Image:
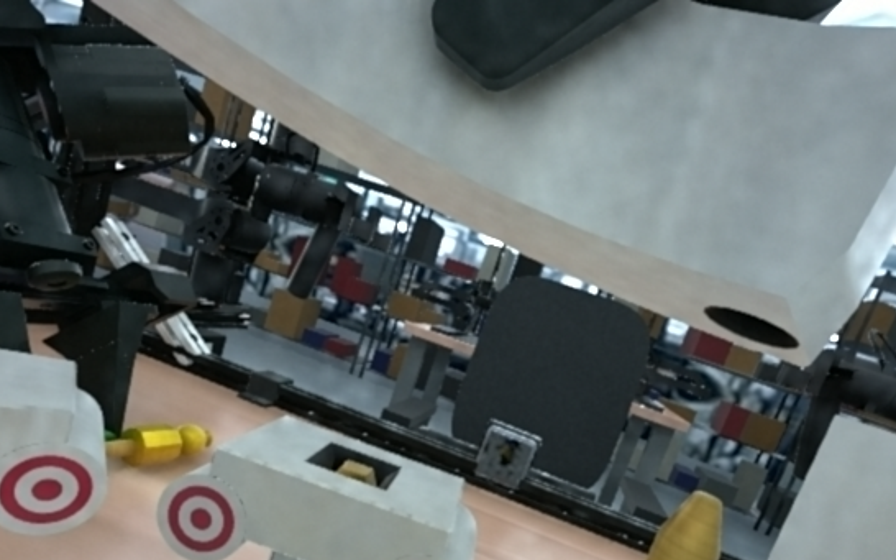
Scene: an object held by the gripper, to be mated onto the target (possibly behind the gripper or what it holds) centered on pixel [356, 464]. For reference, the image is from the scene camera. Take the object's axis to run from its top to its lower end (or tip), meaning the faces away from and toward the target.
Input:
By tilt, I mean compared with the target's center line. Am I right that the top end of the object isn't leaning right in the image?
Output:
No
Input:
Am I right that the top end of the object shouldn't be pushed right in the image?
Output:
Yes
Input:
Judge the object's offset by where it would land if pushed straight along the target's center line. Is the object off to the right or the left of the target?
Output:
It's off to the left.
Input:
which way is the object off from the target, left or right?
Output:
left
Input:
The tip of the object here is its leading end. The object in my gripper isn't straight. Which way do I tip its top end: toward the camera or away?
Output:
Toward the camera.
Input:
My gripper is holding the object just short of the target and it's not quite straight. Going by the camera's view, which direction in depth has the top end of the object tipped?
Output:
Away from the camera
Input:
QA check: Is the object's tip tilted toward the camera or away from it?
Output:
The tip is tilted 4° toward the camera.
